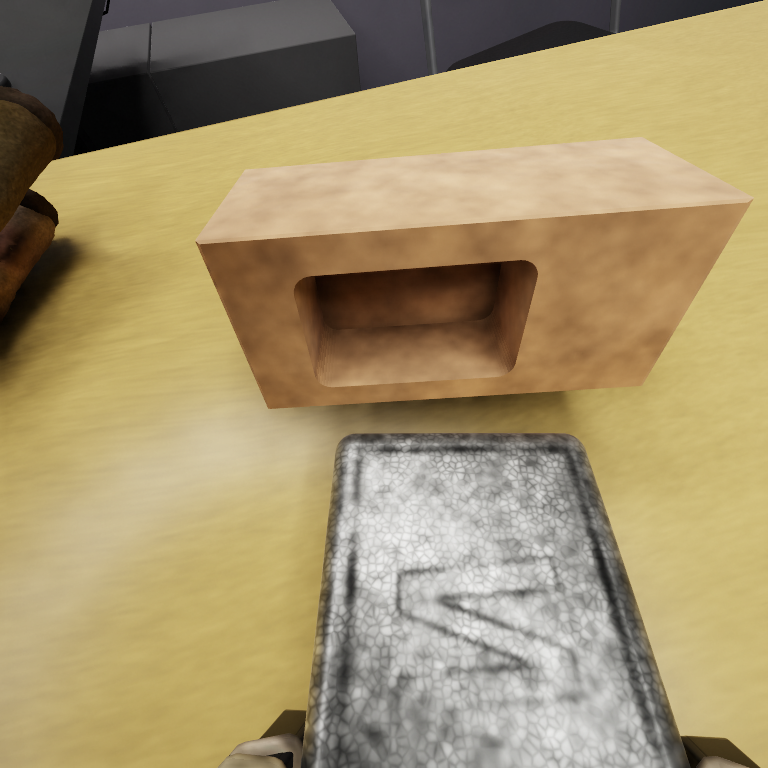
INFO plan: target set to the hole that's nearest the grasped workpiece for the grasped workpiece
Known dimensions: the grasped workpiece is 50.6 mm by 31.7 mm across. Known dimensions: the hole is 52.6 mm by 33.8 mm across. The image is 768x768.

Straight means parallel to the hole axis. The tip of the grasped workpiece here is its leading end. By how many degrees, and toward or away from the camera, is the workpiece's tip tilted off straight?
7 degrees, toward the camera.
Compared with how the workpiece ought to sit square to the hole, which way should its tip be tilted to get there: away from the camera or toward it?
Away from the camera
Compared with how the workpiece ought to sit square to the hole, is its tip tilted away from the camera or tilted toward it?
Toward it
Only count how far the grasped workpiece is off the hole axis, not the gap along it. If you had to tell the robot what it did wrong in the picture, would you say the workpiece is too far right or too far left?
I'd say it's too far right.
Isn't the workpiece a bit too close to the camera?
No
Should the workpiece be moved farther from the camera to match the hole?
No
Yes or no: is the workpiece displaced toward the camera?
No
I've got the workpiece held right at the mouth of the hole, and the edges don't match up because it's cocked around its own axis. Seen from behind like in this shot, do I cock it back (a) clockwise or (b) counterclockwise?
b
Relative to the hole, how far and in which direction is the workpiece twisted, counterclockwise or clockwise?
It's twisted 2° clockwise.
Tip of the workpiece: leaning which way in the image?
Right
